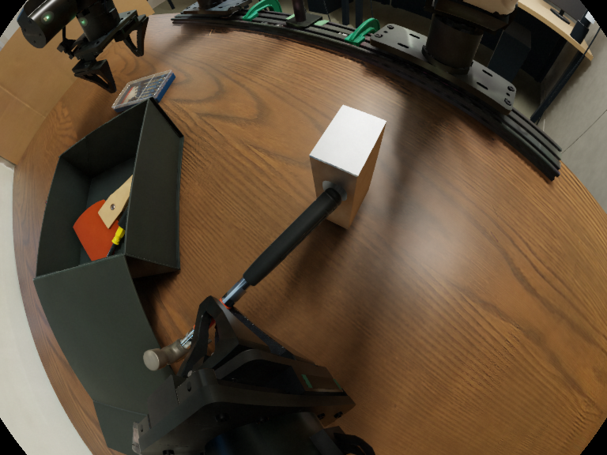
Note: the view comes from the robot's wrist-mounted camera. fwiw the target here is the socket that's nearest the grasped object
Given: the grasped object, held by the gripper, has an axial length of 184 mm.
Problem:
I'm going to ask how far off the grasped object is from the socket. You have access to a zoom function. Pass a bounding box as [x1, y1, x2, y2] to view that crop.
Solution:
[260, 170, 390, 300]
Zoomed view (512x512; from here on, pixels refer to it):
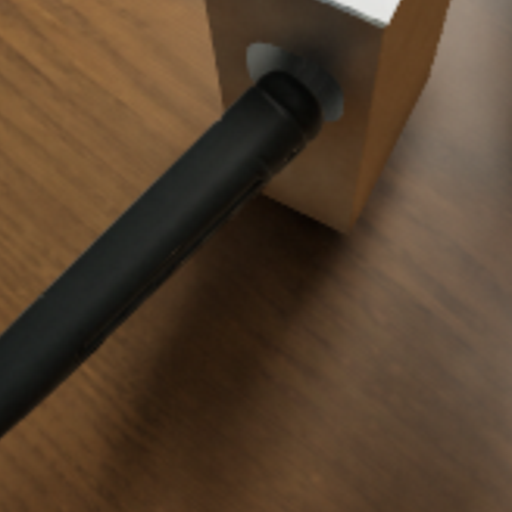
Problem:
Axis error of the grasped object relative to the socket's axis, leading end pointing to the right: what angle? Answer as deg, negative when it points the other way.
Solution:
16
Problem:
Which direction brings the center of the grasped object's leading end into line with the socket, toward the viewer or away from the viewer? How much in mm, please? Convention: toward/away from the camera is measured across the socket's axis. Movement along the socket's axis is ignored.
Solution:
Away, 5.6 mm
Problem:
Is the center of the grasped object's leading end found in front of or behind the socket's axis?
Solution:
In front
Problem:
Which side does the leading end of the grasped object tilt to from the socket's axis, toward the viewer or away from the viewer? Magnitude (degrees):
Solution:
Toward, 14 deg
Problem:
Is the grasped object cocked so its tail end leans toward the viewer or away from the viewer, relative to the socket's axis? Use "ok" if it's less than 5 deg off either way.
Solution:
Away
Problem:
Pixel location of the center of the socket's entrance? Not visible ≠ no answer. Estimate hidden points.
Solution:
(294, 83)
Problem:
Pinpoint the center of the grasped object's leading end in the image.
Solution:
(307, 89)
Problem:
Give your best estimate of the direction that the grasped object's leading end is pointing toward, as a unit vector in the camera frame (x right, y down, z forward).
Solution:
[0.71, -0.70, -0.05]
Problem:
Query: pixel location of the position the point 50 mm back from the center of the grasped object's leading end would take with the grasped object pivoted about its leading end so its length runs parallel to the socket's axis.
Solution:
(153, 360)
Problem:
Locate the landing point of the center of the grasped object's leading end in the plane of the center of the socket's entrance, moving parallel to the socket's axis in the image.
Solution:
(313, 79)
